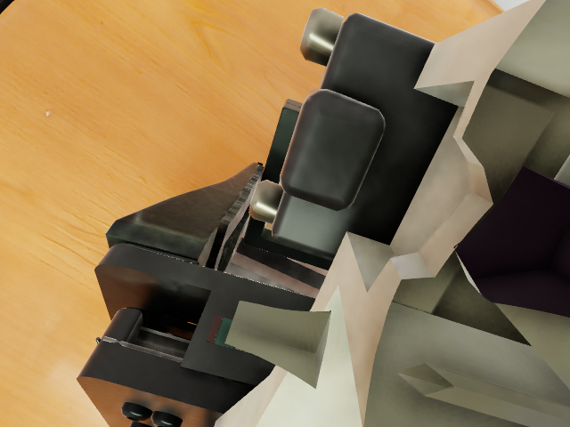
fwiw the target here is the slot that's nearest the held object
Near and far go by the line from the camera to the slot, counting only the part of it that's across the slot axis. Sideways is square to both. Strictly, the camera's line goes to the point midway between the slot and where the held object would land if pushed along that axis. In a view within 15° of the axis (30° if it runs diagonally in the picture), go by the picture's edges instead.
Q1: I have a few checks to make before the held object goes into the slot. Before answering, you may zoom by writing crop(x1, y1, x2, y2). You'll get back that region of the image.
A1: crop(160, 90, 430, 360)
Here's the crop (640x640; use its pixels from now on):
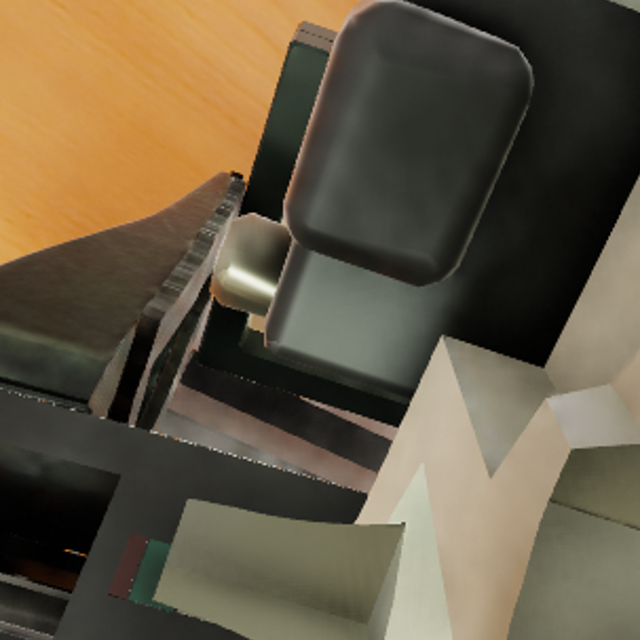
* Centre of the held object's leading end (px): [354, 394]
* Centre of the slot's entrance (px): [332, 432]
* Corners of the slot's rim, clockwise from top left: [193, 348], [466, 475], [475, 518], [178, 382]
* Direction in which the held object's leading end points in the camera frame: [-0.29, 0.78, 0.56]
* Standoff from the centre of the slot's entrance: 11.4 mm
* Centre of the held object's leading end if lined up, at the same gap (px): [356, 393]
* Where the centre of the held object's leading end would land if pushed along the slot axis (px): [330, 432]

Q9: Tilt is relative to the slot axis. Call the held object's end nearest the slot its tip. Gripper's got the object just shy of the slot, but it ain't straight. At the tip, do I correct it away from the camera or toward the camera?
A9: Toward

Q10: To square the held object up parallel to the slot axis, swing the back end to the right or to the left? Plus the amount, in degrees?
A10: 5 deg right

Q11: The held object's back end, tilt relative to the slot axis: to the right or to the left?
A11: Left

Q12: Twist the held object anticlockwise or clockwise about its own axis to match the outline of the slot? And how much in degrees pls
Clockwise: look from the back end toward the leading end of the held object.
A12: 1 deg clockwise
